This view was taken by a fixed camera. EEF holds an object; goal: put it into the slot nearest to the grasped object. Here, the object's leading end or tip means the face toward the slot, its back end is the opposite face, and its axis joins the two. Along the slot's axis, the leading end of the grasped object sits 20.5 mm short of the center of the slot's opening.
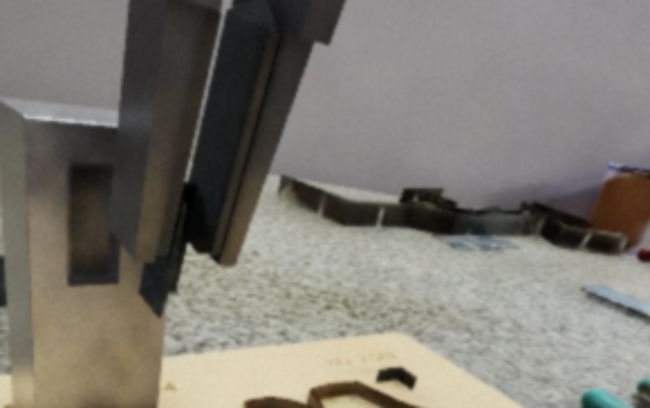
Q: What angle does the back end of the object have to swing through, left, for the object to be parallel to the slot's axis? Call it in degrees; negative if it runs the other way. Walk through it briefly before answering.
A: Leading end at [167, 238]
10 mm back along its center line: [187, 259]
If it were straight, that would be at [188, 254]
The difference has a component of 1.7 px left
At about 4.53 px/mm, that's 1.7 / 4.53 = 0.4 mm
Its back end leans asin(0.4 / 10) = 2° that way, so its leading end points right
So: -2

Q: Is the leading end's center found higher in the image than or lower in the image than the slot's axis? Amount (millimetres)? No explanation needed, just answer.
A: Higher, 2.2 mm

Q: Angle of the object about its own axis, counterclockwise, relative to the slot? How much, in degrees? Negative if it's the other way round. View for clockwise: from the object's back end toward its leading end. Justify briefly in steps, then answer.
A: Across its leading end, its midline runs from [155, 290] to [179, 180]
Matched to the slot, that would run from [159, 290] to [175, 180]
So it's rolled about 4° clockwise
So: -4

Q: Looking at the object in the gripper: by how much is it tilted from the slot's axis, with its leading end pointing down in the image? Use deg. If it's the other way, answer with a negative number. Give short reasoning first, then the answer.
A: Leading end at [167, 238]
10 mm back along its center line: [187, 259]
If it were straight, that would be at [188, 254]
The difference has a component of 5.0 px down in the image
At about 4.71 px/mm, that's 5.0 / 4.71 = 1.1 mm
Its back end leans asin(1.1 / 10) = 6° that way, so its leading end points up in the image
So: -6
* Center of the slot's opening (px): [95, 227]
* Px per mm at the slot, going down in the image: 4.3
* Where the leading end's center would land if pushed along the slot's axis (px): [129, 211]
